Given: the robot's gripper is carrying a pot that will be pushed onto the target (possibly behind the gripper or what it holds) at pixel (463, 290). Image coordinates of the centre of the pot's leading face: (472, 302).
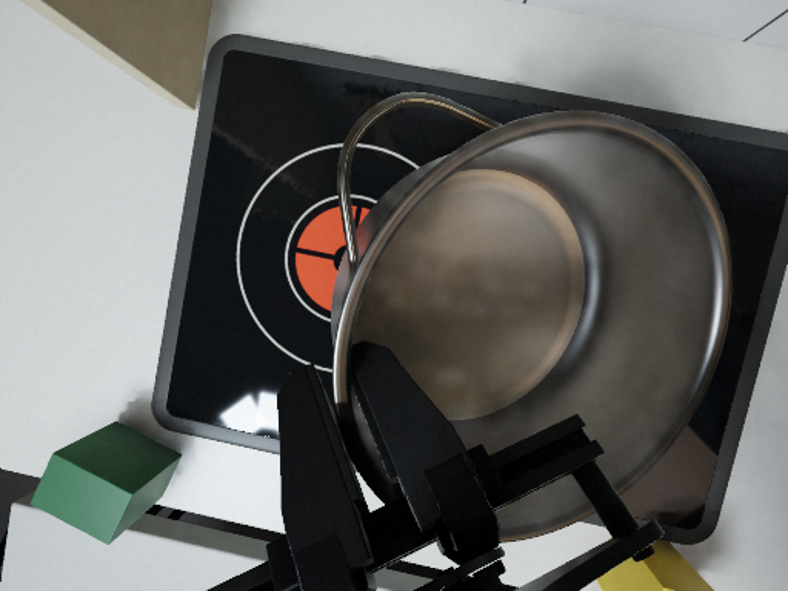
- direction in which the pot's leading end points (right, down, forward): [-0.28, -0.26, 0.93]
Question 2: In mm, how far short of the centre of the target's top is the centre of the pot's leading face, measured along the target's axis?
Can't tell exactly when looking along the axis: about 18 to 39 mm. A side view would help.
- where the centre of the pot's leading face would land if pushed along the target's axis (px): (462, 296)
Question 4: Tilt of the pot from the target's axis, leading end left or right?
left
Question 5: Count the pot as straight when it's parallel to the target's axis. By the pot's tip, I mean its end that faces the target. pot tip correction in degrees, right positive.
19.0
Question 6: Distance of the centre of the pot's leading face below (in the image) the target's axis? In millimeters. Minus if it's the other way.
2.9
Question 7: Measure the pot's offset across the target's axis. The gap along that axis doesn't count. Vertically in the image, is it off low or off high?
Low
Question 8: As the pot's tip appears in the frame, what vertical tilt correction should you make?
Tip tilted down
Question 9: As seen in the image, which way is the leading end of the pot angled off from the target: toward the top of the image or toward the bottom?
top
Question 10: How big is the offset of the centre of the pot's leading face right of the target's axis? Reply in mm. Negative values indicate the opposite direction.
-0.7
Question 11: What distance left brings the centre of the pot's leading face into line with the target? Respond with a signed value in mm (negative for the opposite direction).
-0.7
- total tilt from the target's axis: 22.4°
